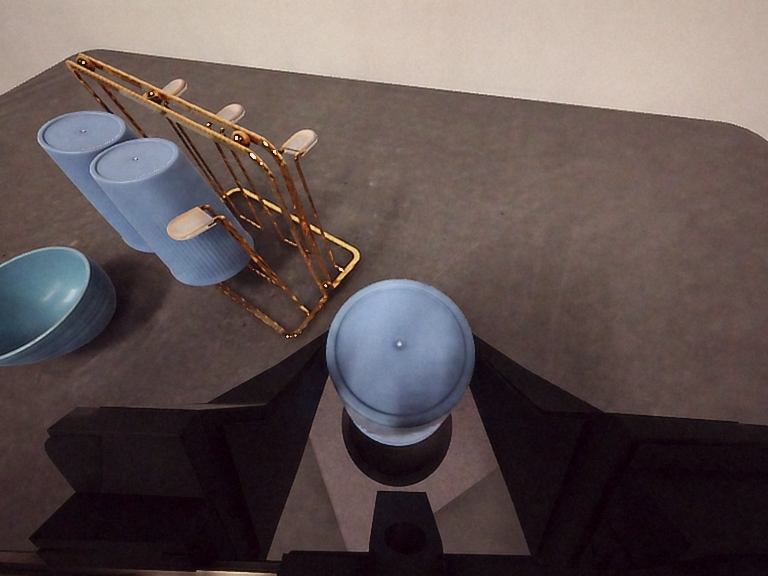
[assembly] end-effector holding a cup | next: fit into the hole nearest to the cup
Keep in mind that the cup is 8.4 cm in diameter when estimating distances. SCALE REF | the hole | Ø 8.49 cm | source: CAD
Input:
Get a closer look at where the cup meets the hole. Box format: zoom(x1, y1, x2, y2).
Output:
zoom(200, 210, 520, 530)
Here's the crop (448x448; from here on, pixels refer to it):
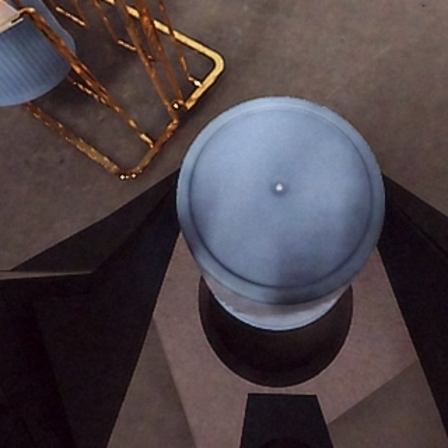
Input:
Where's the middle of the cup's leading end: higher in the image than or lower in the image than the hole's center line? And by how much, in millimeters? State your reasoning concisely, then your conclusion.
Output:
Leading end at (275, 238), hole at (275, 291)
Gap along the axis ≈ 16.9 mm
Pushed straight in, it lands at (275, 242)
Its miss has a component of 48.4 px toward the top of the picture
Scale that way ≈ 1.92 px/mm
Offset = 48.4 / 1.92 = 25.2 mm
Final answer: Higher, 25.2 mm
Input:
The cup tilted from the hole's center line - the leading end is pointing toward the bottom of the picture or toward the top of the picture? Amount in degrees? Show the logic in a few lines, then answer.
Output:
Leading end at (275, 238)
50 mm back along its center line: (276, 223)
If it were straight, that would be at (277, 221)
The difference has a component of 1.4 px toward the bottom of the picture
At about 2.48 px/mm, that's 1.4 / 2.48 = 0.6 mm
Its back end leans asin(0.6 / 50) = 1° that way, so its leading end points toward the top of the picture
Final answer: Up, 1°
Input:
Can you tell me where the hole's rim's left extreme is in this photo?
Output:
(198, 291)
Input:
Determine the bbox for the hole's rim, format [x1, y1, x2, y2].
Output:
[198, 212, 352, 387]
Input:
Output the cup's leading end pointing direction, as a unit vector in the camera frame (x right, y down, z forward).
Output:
[0.04, 0.45, 0.89]
